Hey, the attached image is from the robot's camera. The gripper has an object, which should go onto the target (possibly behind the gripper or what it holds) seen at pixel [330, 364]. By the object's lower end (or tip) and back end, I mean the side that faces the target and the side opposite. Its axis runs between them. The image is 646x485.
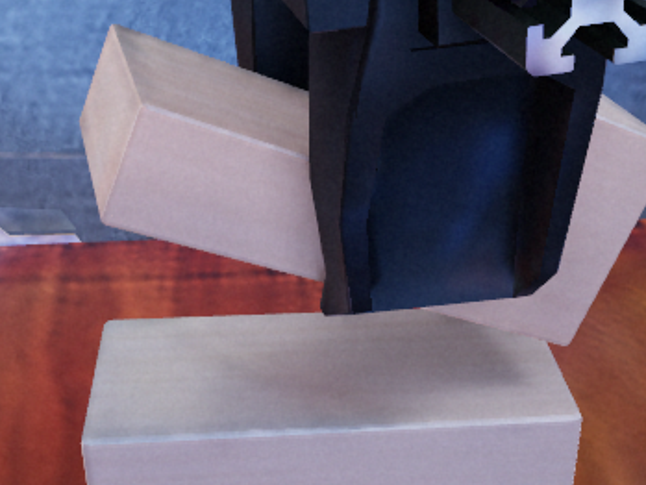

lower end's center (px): x=326, y=238
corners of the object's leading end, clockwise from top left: x=77, y=123, x=482, y=246, x=569, y=349, x=99, y=225
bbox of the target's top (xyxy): [75, 299, 588, 445]
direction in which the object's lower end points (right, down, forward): [-0.40, 0.84, 0.37]
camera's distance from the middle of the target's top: 14.7 cm
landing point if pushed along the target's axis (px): x=327, y=360

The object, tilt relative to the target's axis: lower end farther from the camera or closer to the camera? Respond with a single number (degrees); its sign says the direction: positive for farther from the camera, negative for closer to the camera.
-6

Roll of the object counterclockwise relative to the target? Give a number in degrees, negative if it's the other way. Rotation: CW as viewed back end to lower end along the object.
11

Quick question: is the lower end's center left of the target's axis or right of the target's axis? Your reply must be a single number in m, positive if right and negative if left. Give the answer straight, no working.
0.000

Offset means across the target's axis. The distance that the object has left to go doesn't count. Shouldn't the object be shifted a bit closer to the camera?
Yes

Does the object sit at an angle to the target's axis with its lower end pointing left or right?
left

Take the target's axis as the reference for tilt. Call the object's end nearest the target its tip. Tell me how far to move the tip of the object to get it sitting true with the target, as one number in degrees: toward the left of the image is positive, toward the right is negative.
-22°
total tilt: 23 deg
